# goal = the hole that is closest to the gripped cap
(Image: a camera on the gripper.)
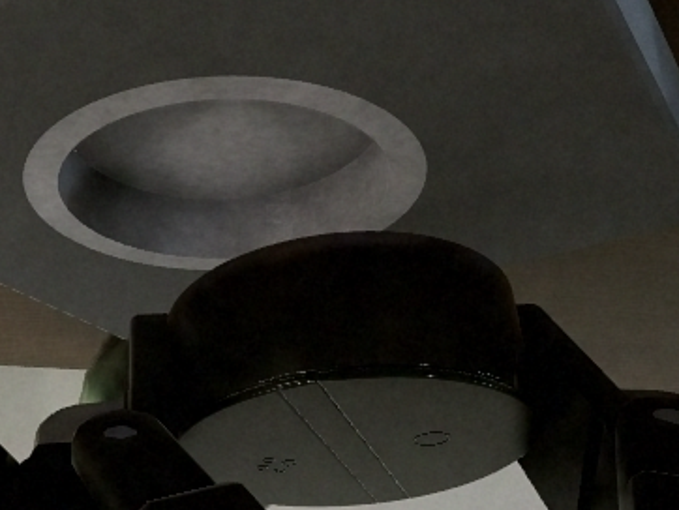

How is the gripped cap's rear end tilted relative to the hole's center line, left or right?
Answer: Right

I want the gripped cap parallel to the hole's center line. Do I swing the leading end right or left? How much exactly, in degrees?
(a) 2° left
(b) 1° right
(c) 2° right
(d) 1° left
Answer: c

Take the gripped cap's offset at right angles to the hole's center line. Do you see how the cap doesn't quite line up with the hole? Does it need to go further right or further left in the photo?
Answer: It needs to go further left.

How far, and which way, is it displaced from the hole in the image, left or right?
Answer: 18.0 mm right

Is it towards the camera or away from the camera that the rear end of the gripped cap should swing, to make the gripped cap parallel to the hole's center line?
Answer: Away

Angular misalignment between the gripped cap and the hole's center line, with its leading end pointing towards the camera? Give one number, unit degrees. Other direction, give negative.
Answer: -7

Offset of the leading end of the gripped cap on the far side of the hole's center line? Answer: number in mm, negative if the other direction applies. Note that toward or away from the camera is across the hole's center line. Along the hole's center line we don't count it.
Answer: -0.7
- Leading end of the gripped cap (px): [336, 322]
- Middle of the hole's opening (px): [222, 190]
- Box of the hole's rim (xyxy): [57, 99, 390, 258]
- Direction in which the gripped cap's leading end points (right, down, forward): [-0.02, -0.86, 0.52]
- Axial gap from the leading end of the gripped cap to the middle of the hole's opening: 25.8 mm
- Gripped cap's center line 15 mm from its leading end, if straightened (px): [342, 411]
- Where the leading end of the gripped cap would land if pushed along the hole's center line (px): [326, 183]
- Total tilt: 7°
